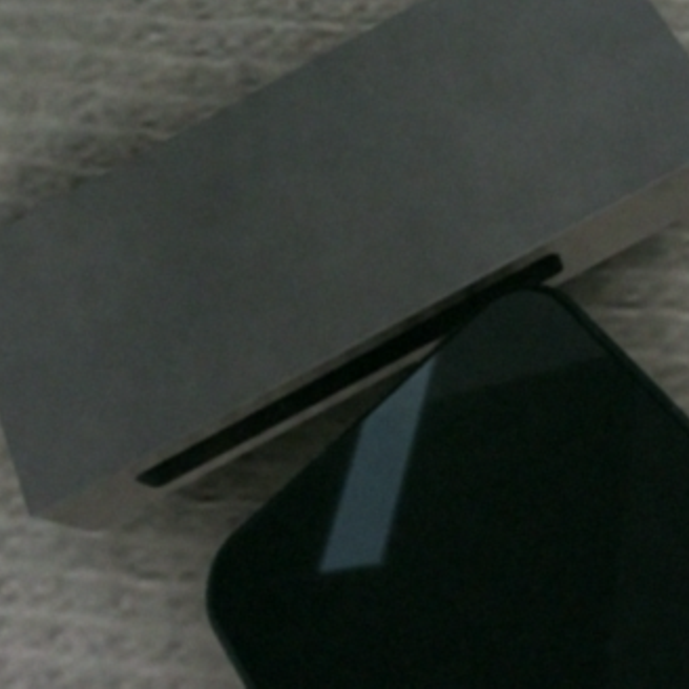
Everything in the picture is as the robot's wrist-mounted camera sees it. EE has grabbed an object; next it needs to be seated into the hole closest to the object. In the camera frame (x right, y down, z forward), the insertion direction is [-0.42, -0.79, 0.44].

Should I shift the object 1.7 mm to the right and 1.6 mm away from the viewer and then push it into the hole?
Not yet. Swing the object's tail end 11° to the left and 11° away from the viewer, pivoting on its leading end. Turn it 6° clockwise, as seen from its tail end. Then make that move, and slide it straight in.
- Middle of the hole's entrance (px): [351, 372]
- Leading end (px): [362, 421]
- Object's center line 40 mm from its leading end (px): [516, 623]
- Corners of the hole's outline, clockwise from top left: [130, 478], [557, 249], [564, 270], [157, 489]
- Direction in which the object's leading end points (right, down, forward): [-0.56, -0.60, 0.57]
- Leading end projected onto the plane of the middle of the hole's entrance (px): [341, 374]
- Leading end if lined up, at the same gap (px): [373, 419]
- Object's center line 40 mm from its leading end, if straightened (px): [474, 662]
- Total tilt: 16°
